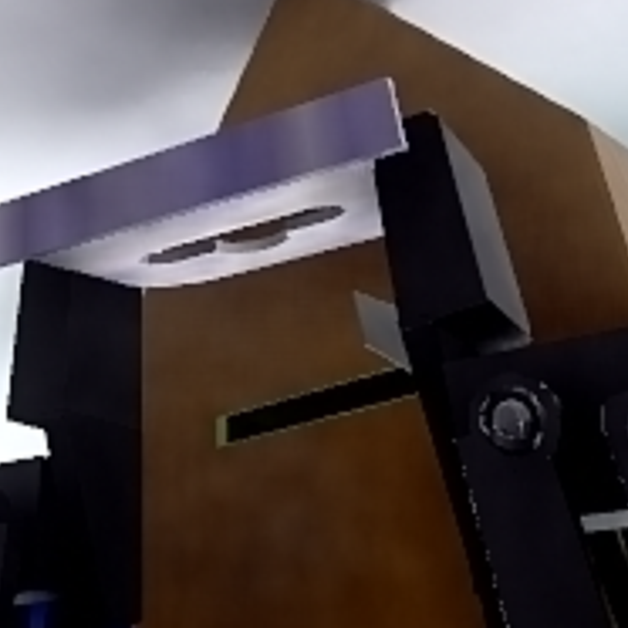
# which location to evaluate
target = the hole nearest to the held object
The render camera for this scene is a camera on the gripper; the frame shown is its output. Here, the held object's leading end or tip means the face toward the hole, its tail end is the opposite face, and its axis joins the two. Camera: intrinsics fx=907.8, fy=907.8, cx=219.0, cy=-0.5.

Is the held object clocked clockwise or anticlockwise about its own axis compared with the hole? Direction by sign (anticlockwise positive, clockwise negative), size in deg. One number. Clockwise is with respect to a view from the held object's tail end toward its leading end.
-1
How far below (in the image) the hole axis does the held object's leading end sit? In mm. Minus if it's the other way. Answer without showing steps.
-15.0
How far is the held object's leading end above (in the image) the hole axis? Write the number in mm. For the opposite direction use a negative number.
15.0
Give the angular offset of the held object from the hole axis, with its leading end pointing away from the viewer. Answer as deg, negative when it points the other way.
17
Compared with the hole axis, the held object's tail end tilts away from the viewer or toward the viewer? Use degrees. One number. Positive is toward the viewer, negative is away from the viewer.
17
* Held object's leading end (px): (290, 253)
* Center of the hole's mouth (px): (341, 398)
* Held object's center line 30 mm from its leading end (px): (158, 197)
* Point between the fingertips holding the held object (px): (241, 232)
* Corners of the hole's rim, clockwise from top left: (226, 416), (476, 345), (482, 376), (227, 443)
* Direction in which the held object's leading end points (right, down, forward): [0.49, 0.40, 0.77]
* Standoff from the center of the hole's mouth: 17.9 mm
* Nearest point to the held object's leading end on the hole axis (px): (247, 375)
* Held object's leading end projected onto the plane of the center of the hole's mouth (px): (378, 287)
